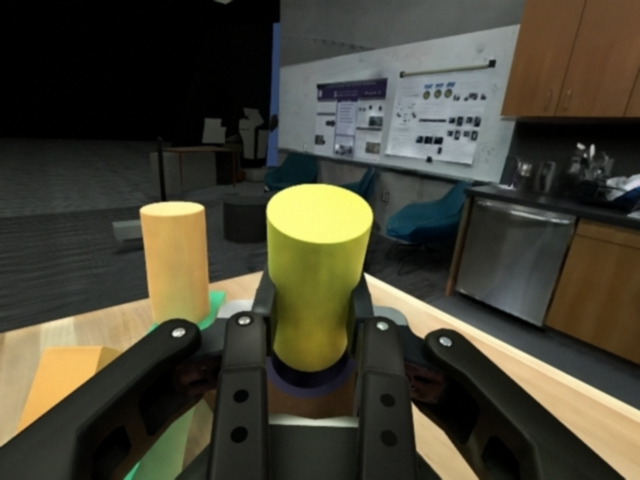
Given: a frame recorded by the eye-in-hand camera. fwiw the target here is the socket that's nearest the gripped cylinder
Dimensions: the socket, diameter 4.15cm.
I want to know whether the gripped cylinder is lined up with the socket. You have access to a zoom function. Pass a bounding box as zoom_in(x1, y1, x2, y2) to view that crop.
zoom_in(190, 160, 460, 430)
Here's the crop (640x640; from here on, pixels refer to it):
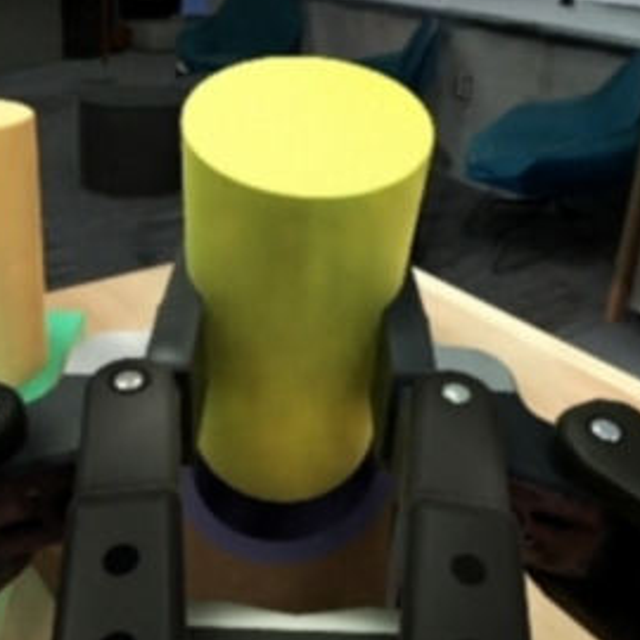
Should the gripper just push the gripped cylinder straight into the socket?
Not yet. Swing the gripped cylinder's tail end 8° left, pivoting on its leading end. Move the gripped cylinder 2.4 mm closer to the camera. Then guide it straight in.
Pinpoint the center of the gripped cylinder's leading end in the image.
(284, 416)
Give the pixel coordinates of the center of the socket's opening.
(284, 445)
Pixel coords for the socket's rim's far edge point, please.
(273, 367)
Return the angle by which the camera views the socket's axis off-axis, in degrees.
33
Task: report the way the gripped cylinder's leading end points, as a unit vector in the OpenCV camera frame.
[-0.07, 0.78, 0.62]
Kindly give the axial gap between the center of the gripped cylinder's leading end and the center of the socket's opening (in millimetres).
6.7
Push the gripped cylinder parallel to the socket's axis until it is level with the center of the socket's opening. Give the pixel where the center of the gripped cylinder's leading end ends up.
(287, 434)
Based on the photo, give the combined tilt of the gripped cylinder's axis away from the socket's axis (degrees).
8
